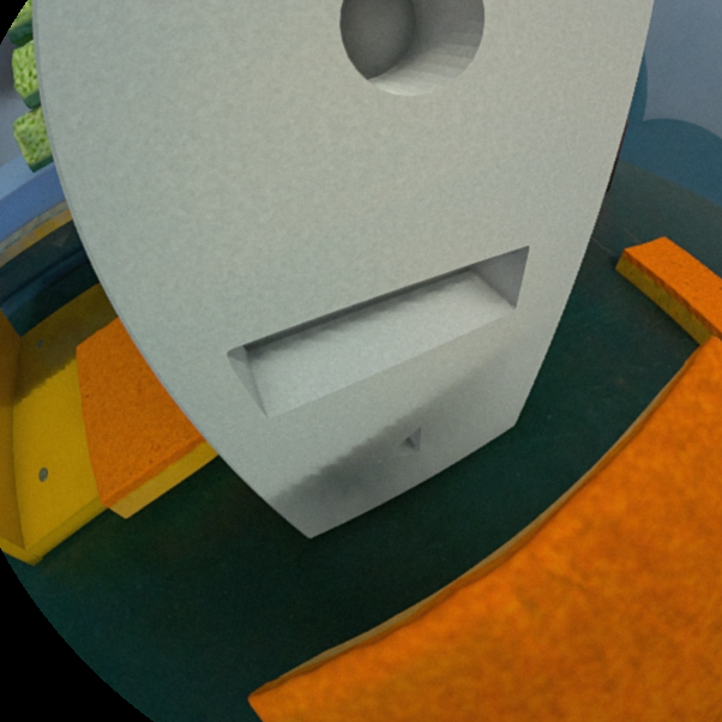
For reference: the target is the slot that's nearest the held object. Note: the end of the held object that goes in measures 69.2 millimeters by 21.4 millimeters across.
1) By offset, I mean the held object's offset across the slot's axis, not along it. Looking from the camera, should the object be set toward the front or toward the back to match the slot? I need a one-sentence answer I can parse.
It should be set toward the back.
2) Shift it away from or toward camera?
Away
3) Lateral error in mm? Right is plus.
-5.7 mm
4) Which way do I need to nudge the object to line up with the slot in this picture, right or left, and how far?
Right, 5.7 mm
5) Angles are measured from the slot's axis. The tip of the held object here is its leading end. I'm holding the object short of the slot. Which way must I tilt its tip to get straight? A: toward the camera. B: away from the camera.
B
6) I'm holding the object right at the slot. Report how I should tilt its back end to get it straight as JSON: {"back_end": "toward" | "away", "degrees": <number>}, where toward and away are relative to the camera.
{"back_end": "toward", "degrees": 3}
